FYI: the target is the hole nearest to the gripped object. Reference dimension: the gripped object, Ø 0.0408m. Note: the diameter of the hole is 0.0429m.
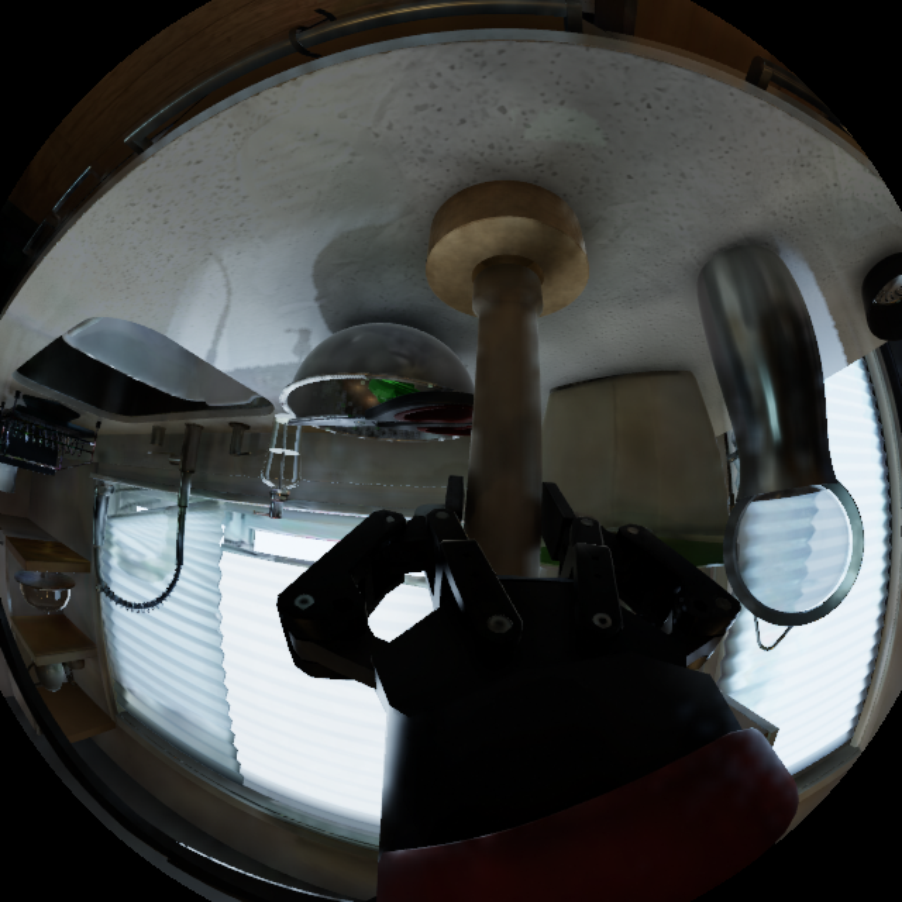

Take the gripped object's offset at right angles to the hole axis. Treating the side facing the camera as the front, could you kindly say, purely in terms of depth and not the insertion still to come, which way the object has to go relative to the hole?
Toward the front
